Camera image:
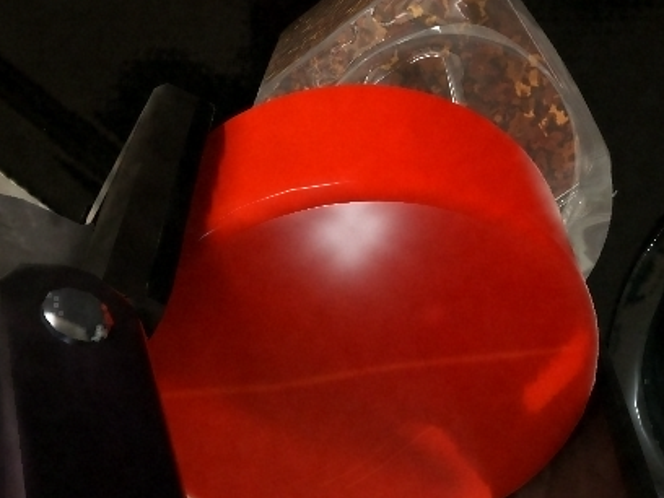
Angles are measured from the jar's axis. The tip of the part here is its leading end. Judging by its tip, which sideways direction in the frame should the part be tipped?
Left
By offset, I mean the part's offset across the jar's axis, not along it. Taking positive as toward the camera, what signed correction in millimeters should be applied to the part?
-4.7 mm
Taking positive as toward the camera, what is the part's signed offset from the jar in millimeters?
+4.7 mm
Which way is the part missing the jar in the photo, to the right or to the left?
It's missing it to the left.
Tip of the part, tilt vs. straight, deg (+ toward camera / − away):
12°
